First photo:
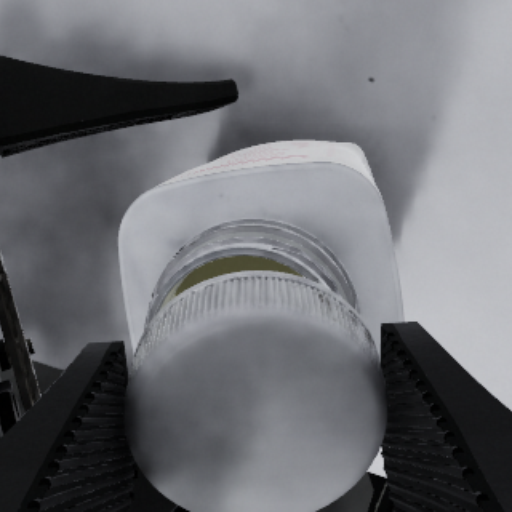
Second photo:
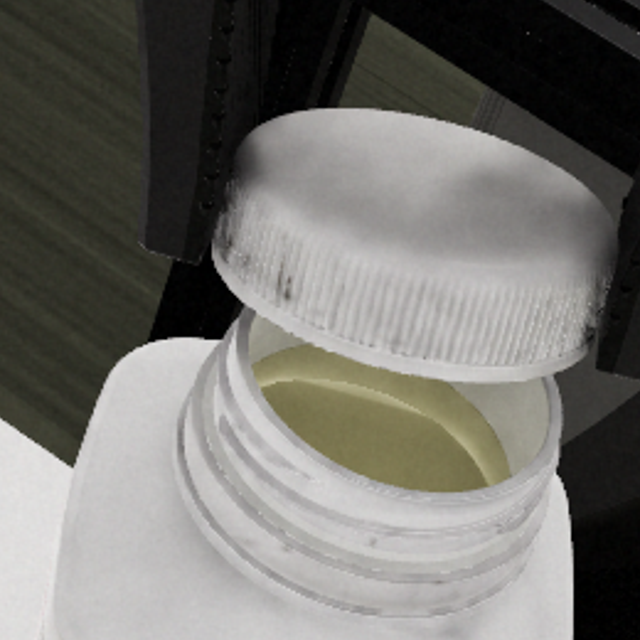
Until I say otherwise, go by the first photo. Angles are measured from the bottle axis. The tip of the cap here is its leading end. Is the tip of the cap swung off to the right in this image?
No.

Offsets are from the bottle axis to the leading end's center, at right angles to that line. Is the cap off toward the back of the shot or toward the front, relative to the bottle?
Toward the back

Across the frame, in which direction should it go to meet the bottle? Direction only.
left

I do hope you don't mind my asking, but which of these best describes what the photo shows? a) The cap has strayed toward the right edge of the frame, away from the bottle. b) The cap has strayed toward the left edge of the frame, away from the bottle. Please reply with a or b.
a

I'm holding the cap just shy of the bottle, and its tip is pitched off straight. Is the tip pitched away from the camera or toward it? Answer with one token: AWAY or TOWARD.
TOWARD

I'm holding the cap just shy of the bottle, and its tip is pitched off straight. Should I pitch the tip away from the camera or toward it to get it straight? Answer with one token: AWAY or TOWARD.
AWAY
